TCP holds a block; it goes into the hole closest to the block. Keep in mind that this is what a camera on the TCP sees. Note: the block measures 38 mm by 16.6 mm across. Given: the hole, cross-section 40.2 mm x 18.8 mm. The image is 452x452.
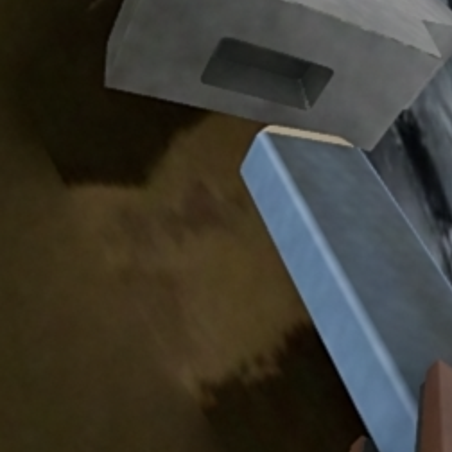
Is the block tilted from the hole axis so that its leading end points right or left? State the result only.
left

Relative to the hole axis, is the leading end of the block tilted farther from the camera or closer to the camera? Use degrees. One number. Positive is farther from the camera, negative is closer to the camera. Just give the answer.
1.0

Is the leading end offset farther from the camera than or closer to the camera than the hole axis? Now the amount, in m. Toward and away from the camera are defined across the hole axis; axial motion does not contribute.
0.0168 m farther

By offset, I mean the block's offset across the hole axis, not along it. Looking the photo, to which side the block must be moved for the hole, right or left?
Left

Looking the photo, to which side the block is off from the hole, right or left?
Right

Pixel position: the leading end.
(296, 150)

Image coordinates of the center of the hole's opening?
(268, 75)

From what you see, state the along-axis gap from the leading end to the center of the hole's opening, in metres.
0.0202

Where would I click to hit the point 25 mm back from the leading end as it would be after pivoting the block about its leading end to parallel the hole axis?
(311, 207)

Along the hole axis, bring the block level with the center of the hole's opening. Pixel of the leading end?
(286, 111)
